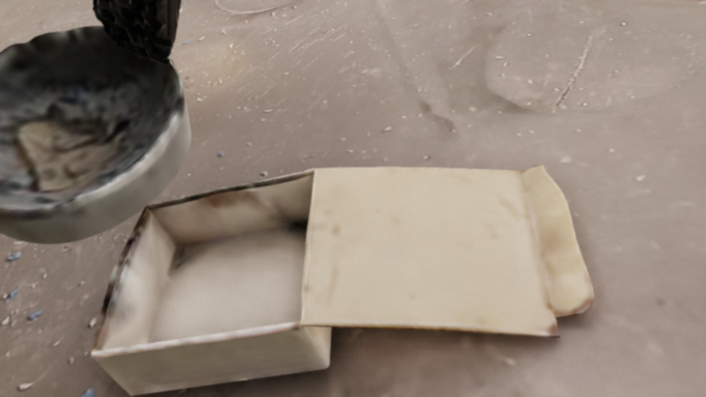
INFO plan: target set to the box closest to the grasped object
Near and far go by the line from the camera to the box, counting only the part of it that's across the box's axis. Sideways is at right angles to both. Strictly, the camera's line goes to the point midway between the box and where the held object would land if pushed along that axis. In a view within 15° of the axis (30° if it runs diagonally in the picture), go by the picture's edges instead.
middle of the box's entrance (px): (213, 256)
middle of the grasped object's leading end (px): (79, 154)
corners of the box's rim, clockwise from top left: (147, 207), (315, 170), (299, 321), (93, 355)
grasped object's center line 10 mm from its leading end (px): (59, 123)
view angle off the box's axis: 51°
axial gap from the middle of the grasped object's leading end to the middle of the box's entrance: 39.5 mm
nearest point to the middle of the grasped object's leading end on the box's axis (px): (134, 137)
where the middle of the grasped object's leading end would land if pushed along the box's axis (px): (165, 269)
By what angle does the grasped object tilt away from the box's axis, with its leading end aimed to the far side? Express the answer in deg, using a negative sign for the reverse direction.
18
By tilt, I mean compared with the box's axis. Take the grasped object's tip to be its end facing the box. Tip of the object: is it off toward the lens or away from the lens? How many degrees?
Away from the lens, 18°
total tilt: 19°
